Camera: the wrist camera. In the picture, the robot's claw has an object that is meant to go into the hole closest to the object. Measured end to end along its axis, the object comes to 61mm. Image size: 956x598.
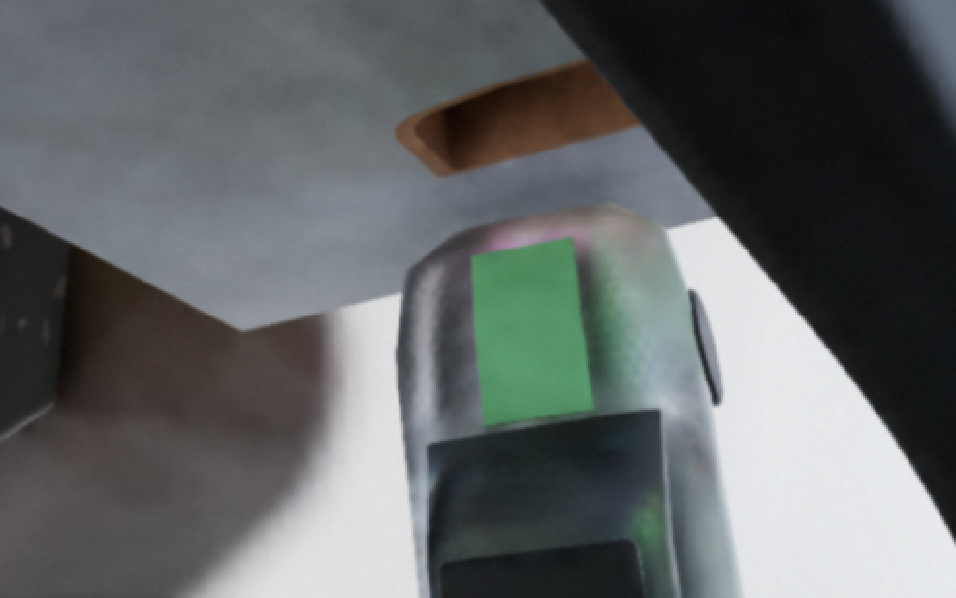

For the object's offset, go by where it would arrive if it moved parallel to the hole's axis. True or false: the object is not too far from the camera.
False
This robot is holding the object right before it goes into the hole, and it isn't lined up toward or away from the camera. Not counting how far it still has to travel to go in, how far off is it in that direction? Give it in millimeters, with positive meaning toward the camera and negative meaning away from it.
-11 mm
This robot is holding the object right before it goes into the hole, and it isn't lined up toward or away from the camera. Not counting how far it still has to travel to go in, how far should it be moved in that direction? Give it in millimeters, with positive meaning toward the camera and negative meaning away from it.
+11 mm
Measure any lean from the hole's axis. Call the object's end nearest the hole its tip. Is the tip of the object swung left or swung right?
It's swung right.
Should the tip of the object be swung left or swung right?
It should be swung left.
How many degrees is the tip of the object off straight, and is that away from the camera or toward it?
2°, away from the camera
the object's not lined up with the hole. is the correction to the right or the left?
to the right
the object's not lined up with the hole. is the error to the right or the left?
to the left
